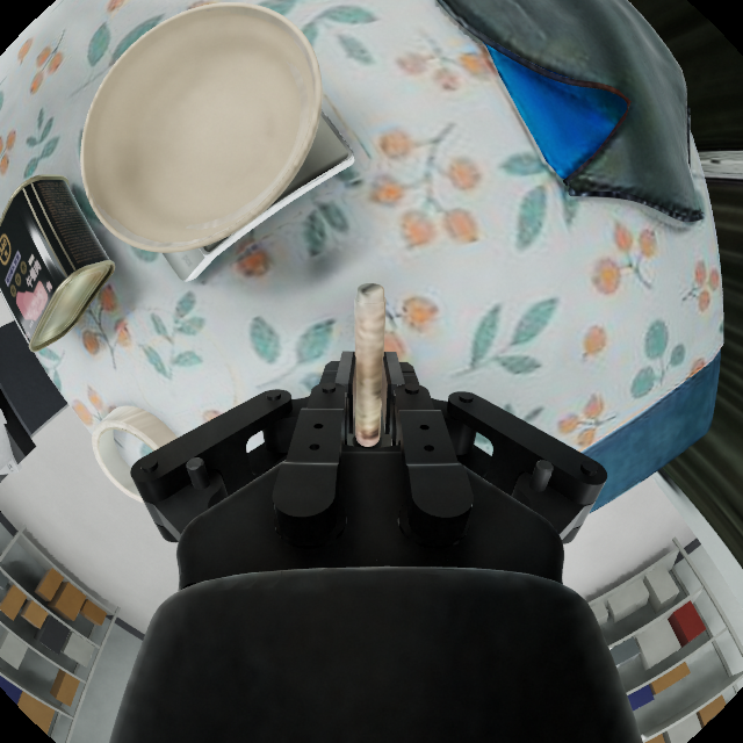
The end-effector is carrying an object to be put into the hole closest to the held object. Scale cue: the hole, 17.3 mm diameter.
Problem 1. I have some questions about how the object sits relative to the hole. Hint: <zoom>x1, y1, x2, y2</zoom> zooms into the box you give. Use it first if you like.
<zoom>320, 340, 460, 480</zoom>
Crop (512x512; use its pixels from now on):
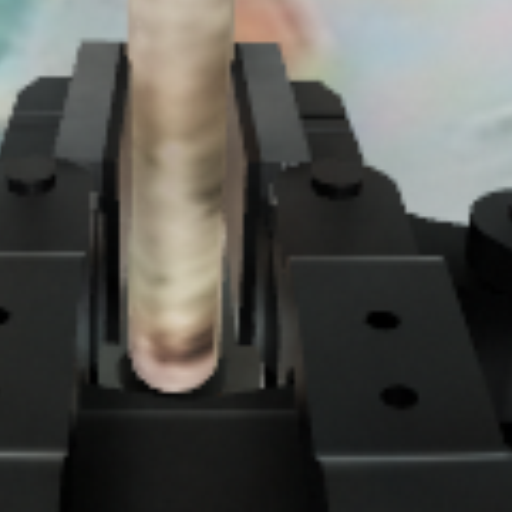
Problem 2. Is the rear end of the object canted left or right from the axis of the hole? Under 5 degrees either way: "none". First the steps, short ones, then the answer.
Leading end at (173, 373)
50 mm back along its center line: (179, 85)
If it were straight, that would be at (176, 56)
The difference has a component of 3.3 px right
At about 8.0 px/mm, that's 3.3 / 8.0 = 0.4 mm
Its rear end leans asin(0.4 / 50) = 0° that way
So: none
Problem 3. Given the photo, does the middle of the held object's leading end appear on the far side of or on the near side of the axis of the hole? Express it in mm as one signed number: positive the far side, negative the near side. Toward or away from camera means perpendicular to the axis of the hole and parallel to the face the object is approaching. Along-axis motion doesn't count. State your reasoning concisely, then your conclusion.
Leading end at (173, 373), hole at (173, 370)
Gap along the axis ≈ 2.4 mm
Pushed straight in, it lands at (173, 386)
Its miss has a component of 15.4 px to the near side
Scale that way ≈ 3.99 px/mm
Offset = 15.4 / 3.99 = 3.9 mm
So: -3.9
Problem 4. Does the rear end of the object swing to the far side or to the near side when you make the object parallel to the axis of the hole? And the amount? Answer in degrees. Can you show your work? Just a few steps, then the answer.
Leading end at (173, 373)
50 mm back along its center line: (179, 85)
If it were straight, that would be at (176, 56)
The difference has a component of 24.6 px to the near side
At about 3.07 px/mm, that's 24.6 / 3.07 = 8.0 mm
Its rear end leans asin(8.0 / 50) = 9° that way, so its leading end points to the far side
So: Far side, 9 degrees
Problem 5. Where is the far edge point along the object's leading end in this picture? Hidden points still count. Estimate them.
(174, 348)
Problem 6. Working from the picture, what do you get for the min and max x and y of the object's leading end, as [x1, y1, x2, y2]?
[138, 348, 209, 399]
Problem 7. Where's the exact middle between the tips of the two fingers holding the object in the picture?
(179, 134)
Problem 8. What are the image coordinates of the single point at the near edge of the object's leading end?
(173, 399)
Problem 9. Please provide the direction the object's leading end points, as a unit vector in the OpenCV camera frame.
[-0.02, 0.83, 0.56]
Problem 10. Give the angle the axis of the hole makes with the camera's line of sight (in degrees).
54 degrees
